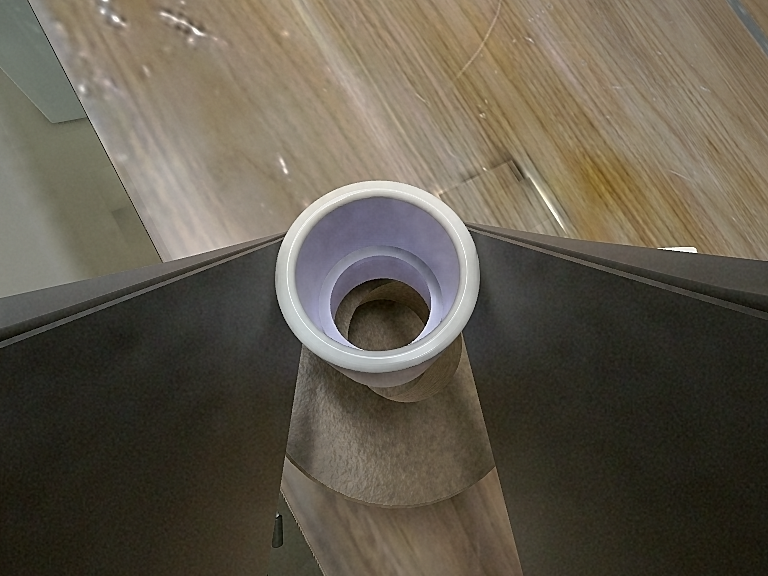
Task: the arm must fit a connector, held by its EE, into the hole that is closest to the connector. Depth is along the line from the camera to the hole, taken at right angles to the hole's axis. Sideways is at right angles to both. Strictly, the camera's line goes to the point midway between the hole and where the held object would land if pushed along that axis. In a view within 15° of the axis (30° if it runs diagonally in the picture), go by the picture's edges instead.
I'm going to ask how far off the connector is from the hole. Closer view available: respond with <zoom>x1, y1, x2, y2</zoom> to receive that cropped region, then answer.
<zoom>220, 150, 630, 560</zoom>
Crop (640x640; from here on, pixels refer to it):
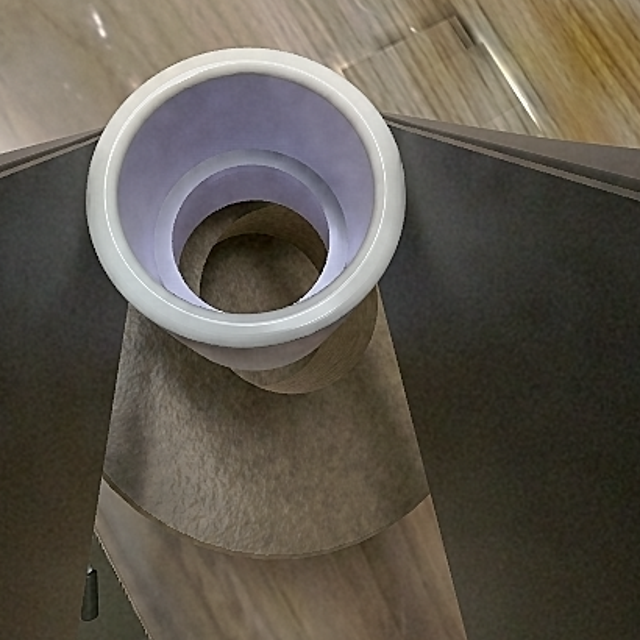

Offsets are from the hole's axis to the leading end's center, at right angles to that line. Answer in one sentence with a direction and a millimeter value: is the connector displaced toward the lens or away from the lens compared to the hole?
It is displaced 6.4 mm toward the lens.

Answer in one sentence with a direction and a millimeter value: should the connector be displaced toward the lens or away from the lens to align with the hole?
It should be displaced 6.4 mm away from the lens.

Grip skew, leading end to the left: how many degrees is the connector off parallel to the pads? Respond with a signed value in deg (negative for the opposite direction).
0.0

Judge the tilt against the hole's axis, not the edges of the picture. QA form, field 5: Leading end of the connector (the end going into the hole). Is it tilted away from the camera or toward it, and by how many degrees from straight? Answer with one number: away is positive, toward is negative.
12.5°

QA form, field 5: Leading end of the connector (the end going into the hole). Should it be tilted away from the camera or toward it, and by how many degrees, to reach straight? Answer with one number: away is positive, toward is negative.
-12.5°
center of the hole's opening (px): (292, 295)
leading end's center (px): (254, 273)
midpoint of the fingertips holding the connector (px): (238, 145)
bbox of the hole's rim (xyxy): [199, 205, 377, 392]
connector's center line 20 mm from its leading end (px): (251, 243)
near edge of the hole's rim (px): (206, 333)
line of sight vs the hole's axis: 18.9°
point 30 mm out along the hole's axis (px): (359, 273)
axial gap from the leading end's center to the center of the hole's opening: 4.5 mm
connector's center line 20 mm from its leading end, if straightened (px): (288, 254)
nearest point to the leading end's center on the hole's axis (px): (299, 293)
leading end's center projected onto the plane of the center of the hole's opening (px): (248, 276)
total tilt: 16.0°
